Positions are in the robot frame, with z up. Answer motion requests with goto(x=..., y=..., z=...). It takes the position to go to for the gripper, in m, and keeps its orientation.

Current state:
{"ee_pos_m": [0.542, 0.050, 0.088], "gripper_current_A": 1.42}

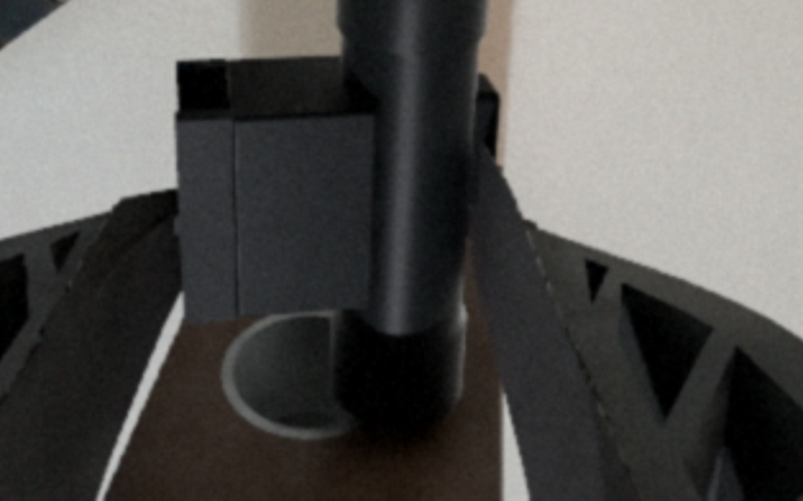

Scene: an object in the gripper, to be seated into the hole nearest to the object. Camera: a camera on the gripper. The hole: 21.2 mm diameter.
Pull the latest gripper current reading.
1.42 A
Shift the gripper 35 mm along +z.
goto(x=0.542, y=0.050, z=0.123)
